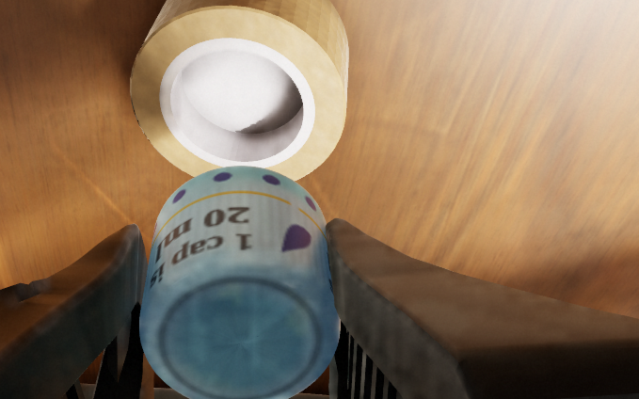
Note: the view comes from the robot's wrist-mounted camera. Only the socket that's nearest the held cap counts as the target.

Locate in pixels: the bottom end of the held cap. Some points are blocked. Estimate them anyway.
(241, 240)
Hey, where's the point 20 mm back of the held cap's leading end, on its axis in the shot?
(241, 303)
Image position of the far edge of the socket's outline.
(225, 159)
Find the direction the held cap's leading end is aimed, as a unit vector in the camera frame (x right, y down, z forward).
[-0.05, -0.48, 0.88]
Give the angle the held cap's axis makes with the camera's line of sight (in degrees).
32.3
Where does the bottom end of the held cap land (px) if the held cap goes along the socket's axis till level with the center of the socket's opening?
(270, 100)
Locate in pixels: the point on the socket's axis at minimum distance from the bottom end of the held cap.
(198, 248)
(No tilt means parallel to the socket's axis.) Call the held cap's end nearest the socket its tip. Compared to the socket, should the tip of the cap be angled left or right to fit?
Right.
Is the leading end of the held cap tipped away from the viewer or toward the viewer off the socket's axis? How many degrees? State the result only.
15.5° away
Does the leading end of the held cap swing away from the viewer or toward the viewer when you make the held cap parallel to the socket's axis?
Toward
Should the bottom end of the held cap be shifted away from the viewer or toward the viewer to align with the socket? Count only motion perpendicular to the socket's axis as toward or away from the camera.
Away
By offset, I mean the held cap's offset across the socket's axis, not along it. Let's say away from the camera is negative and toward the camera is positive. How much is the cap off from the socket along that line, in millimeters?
+5.4 mm
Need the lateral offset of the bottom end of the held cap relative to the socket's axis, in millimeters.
9.6
